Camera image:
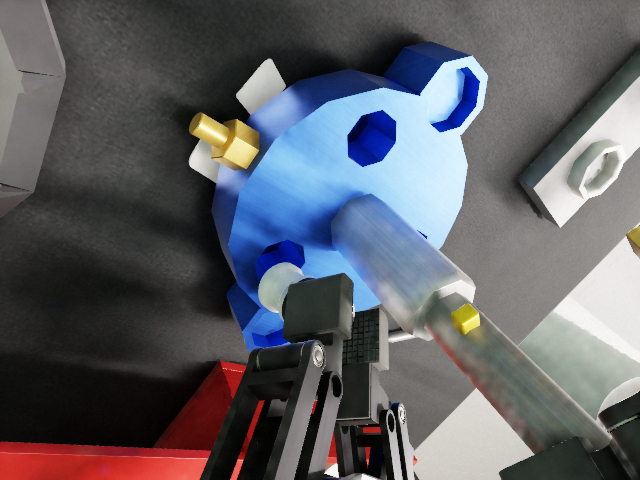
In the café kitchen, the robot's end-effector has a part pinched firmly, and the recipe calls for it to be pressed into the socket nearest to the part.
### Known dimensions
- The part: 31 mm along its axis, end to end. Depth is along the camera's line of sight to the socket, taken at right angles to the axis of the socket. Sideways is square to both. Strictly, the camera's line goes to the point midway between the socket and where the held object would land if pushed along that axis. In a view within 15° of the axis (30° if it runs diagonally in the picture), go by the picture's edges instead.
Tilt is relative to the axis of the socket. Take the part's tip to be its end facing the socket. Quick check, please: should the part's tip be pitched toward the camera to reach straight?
Yes
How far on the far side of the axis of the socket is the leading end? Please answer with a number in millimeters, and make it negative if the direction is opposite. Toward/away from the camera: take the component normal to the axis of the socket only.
3.6
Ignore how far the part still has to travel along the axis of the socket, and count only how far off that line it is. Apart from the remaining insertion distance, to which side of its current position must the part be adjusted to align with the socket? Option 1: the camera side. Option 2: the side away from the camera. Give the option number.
1
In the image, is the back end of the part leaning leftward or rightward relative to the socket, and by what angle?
Rightward, 17°
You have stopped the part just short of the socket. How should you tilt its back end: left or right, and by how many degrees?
Left, 17°
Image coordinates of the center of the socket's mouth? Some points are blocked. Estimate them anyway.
(280, 262)
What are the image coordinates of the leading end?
(277, 284)
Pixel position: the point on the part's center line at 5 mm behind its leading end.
(285, 289)
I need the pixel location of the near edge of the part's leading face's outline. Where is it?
(266, 268)
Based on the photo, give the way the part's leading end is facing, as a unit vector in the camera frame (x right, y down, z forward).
[-0.63, -0.32, 0.70]
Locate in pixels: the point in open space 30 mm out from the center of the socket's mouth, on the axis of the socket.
(315, 318)
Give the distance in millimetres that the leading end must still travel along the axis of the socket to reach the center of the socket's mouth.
4.9 mm
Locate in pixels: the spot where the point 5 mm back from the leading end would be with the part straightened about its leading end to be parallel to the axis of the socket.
(282, 293)
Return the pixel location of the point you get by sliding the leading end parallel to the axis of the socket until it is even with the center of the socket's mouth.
(272, 276)
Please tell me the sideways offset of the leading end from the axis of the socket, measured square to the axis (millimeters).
6.2
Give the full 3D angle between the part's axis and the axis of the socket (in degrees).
17
